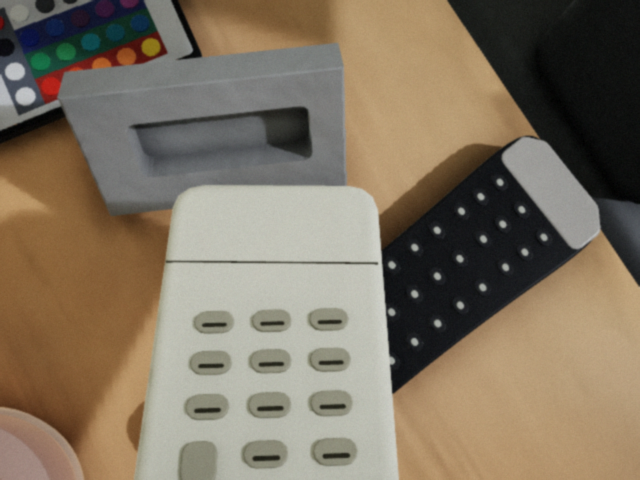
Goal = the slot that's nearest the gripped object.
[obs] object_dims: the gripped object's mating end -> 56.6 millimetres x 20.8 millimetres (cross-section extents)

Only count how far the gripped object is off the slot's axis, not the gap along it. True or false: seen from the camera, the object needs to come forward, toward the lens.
False
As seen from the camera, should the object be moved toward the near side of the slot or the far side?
far
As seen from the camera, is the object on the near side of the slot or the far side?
near
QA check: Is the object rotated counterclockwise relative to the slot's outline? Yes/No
No
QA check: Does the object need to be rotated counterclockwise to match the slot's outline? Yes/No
Yes
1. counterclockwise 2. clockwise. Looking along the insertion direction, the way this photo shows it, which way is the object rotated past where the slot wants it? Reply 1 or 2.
2
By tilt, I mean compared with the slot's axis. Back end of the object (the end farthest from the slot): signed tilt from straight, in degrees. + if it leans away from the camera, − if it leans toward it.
8°
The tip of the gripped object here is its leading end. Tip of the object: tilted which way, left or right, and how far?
5° to the right
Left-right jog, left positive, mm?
15.6 mm
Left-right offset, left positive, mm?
-15.6 mm
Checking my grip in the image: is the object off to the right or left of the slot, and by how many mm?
Right, 15.6 mm
